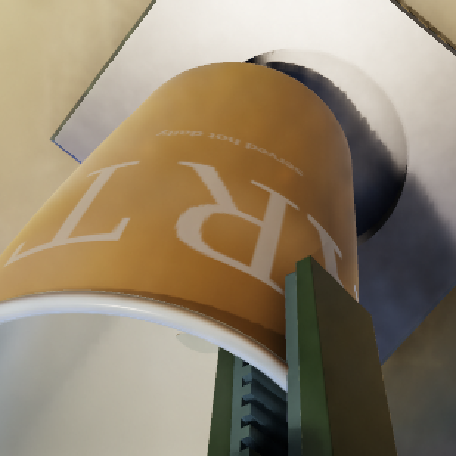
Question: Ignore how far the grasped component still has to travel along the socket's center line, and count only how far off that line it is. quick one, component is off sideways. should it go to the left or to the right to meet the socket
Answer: to the right
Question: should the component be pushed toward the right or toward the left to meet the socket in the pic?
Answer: toward the right
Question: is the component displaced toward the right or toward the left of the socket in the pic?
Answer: toward the left
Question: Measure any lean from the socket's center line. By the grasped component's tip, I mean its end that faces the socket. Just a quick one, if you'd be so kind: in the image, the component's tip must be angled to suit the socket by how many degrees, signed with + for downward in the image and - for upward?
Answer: +16°
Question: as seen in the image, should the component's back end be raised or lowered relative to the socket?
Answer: it should be raised.
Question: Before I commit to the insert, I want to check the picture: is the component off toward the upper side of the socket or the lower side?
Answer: It's off toward the upper side in the picture.
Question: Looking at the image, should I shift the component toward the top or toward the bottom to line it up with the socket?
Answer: Shift it toward the bottom of the image.
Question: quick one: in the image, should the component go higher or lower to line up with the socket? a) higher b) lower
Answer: b
